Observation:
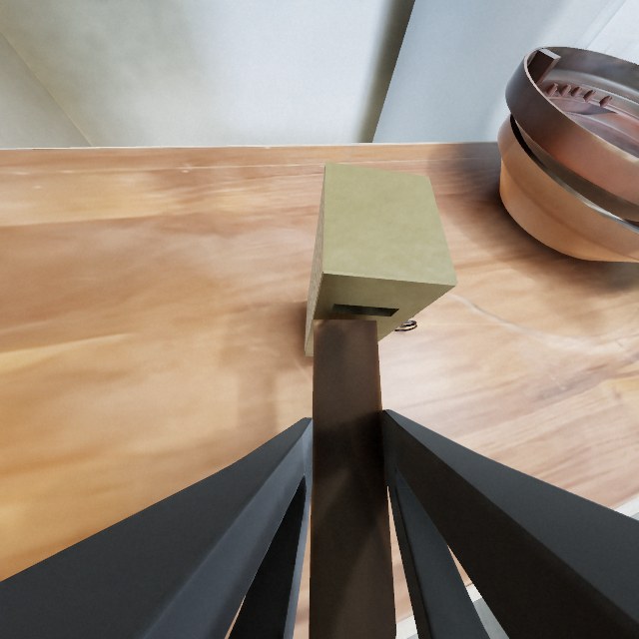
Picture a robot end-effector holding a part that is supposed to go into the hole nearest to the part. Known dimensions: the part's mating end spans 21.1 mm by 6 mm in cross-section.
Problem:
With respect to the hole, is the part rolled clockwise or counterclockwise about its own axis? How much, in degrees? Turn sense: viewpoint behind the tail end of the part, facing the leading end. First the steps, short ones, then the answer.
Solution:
Across its leading end, its midline runs from [314, 321] to [375, 320]
Matched to the hole, that would run from [314, 319] to [373, 321]
So it's rolled about 12° counterclockwise
Answer: 12° counterclockwise
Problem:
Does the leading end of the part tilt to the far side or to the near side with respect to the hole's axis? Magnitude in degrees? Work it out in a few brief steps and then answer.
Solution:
If it were straight, the part would be seen about 68° from end-on
It's seen about 79° from end-on
Its tail end leans 79 - 68 = 11° to the far side, so its leading end points to the near side
Answer: 11° to the near side
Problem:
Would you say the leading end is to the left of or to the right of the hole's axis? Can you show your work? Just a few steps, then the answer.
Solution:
Leading end at [344, 320], hole at [364, 310]
Gap along the axis ≈ 2.7 mm
Pushed straight in, it lands at [344, 313]
Its miss has a component of 19.8 px left
Scale that way ≈ 2.95 px/mm
Offset = 19.8 / 2.95 = 6.7 mm
Answer: Left
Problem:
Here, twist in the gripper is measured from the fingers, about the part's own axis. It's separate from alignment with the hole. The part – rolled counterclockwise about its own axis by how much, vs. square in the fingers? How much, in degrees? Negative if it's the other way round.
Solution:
-1
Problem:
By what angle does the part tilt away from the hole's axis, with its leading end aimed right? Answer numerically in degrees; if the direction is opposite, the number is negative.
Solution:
1
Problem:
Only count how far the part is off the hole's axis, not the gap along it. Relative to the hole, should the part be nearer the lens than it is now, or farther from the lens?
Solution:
Nearer
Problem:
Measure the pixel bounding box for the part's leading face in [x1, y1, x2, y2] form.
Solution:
[313, 318, 376, 322]
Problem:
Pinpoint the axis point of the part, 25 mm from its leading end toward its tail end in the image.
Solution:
[345, 397]
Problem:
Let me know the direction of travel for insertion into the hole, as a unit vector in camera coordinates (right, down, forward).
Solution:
[0.03, -0.92, 0.38]
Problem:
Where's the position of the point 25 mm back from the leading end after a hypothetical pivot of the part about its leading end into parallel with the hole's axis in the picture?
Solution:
[346, 398]
